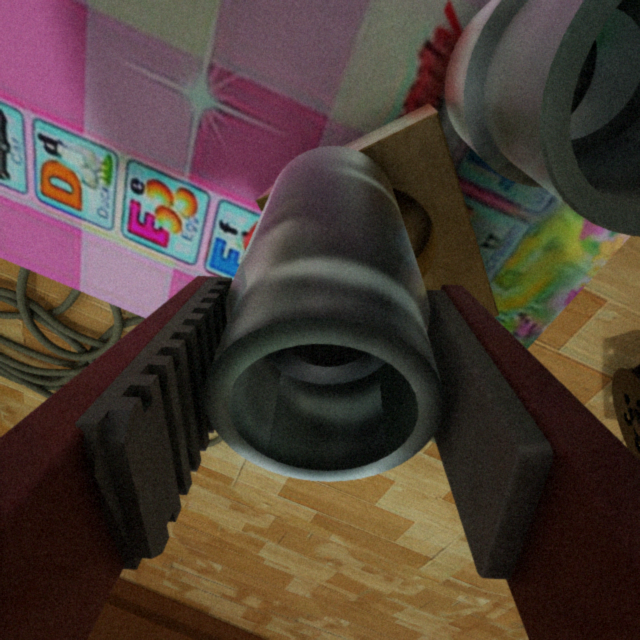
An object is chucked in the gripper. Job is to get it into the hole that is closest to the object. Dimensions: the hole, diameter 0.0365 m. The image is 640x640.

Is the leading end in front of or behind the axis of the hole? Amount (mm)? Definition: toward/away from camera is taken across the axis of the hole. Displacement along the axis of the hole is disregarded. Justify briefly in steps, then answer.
Leading end at (331, 212), hole at (373, 248)
Gap along the axis ≈ 3.1 mm
Pushed straight in, it lands at (333, 209)
Its miss has a component of 26.7 px toward the viewer
Scale that way ≈ 3.28 px/mm
Offset = 26.7 / 3.28 = 8.1 mm
Answer: in front, 8.1 mm
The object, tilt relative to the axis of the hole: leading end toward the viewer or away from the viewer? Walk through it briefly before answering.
Leading end at (331, 212)
50 mm back along its center line: (327, 315)
If it were straight, that would be at (293, 295)
The difference has a component of 10.9 px away from the viewer
At about 4.73 px/mm, that's 10.9 / 4.73 = 2.3 mm
Its tail end leans asin(2.3 / 50) = 3° that way, so its leading end points toward the viewer
Answer: toward
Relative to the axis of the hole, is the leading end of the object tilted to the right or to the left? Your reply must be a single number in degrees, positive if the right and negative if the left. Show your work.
Leading end at (331, 212)
50 mm back along its center line: (327, 315)
If it were straight, that would be at (293, 295)
The difference has a component of 37.5 px to the right
At about 5.55 px/mm, that's 37.5 / 5.55 = 6.8 mm
Its tail end leans asin(6.8 / 50) = 8° that way, so its leading end points to the left
Answer: -8
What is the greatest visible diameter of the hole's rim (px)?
122 px
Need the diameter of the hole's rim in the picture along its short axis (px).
115 px
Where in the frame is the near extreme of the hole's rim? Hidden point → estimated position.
(392, 187)
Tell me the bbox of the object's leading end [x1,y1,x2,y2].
[269, 146, 394, 267]
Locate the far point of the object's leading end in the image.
(318, 266)
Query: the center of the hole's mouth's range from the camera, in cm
12.2 cm
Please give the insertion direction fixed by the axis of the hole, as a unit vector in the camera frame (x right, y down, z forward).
[0.16, -0.52, 0.84]
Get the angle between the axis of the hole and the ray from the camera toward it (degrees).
22 degrees
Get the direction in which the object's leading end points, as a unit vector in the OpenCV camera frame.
[0.04, -0.59, 0.80]
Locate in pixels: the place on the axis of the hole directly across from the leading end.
(372, 252)
